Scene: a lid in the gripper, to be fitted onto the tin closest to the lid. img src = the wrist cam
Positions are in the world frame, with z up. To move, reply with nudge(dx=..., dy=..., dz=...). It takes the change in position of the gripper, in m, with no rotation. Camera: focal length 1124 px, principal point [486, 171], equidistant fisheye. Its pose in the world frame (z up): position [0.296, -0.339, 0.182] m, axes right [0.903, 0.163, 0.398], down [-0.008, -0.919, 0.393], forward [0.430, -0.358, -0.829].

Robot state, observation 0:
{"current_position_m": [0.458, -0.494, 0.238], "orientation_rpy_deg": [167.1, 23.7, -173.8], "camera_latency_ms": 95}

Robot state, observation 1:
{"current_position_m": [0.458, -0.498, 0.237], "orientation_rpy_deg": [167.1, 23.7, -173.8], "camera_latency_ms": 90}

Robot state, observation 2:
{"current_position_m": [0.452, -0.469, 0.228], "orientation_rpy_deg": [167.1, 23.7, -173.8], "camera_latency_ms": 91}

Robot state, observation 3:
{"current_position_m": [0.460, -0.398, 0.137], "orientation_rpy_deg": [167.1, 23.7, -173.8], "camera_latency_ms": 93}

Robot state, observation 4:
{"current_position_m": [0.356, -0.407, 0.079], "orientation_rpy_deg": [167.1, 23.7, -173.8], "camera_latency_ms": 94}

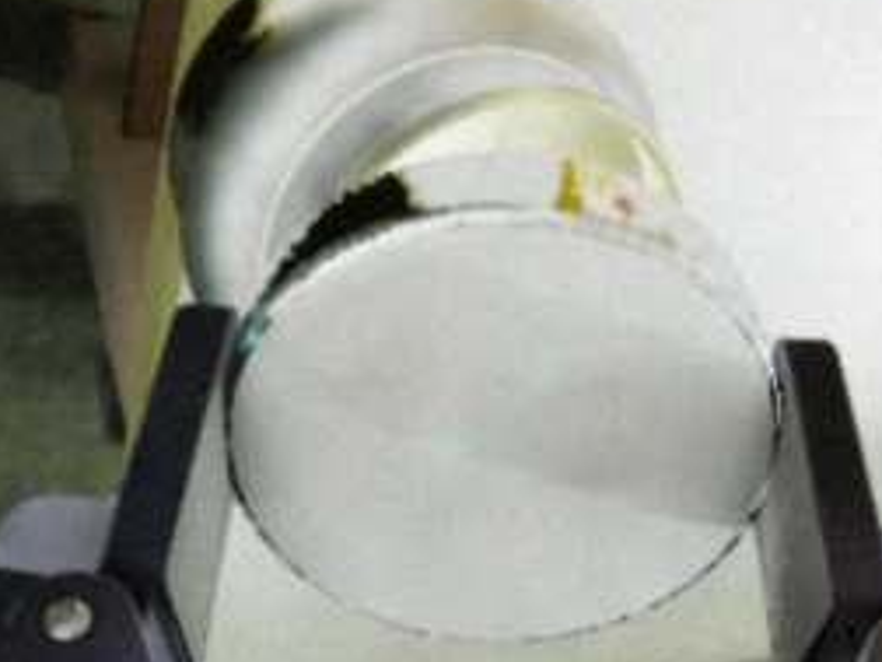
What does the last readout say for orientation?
[167.1, 23.7, -173.8]

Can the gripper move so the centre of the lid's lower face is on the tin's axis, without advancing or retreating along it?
nudge(dx=0.009, dy=0.001, dz=0.000)

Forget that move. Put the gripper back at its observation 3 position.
nudge(dx=0.104, dy=0.009, dz=0.058)

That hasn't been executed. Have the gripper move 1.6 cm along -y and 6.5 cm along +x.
nudge(dx=0.065, dy=-0.016, dz=0.000)
